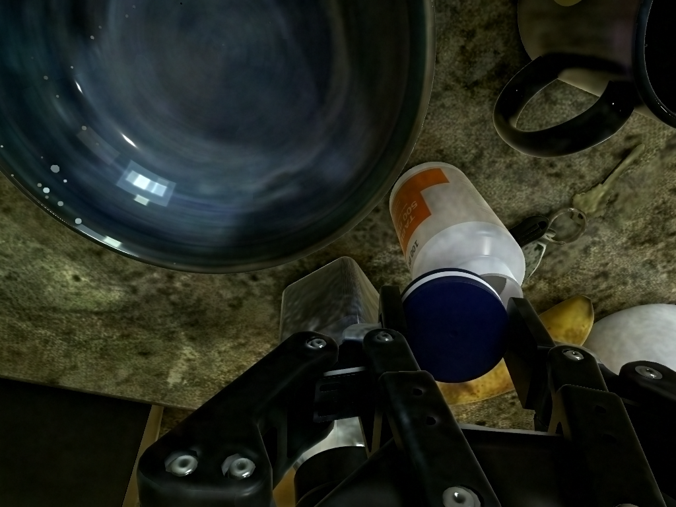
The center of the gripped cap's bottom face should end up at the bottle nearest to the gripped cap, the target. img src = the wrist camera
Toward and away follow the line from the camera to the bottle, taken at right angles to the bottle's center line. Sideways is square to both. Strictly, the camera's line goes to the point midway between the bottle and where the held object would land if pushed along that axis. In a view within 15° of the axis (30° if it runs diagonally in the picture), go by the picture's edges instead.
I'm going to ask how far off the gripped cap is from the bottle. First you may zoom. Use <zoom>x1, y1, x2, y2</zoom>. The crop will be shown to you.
<zoom>360, 140, 660, 440</zoom>
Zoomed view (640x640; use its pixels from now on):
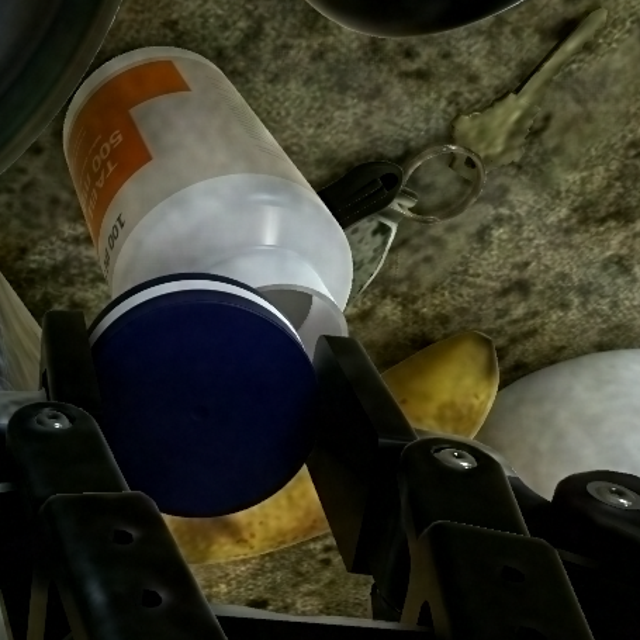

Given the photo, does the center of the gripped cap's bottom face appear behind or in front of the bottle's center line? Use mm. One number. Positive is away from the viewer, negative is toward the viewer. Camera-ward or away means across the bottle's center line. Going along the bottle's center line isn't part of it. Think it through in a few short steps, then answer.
Leading end at (188, 380), bottle at (266, 351)
Gap along the axis ≈ 15.7 mm
Pushed straight on, it lands at (167, 327)
Its miss has a component of 60.5 px toward the viewer
Scale that way ≈ 4.01 px/mm
Offset = 60.5 / 4.01 = 15.1 mm
Final answer: -15.1

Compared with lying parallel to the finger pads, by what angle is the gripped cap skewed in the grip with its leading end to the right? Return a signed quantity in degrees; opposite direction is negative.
1

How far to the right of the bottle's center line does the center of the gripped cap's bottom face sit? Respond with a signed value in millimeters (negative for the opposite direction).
-15.0

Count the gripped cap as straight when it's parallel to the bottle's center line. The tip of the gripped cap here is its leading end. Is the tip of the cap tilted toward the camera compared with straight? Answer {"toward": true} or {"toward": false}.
{"toward": false}

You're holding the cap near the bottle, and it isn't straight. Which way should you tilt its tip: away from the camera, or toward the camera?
toward
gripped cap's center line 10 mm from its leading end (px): (196, 404)
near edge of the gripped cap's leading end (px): (141, 281)
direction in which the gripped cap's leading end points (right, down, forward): [0.10, -0.27, 0.96]
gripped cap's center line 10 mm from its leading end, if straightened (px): (203, 418)
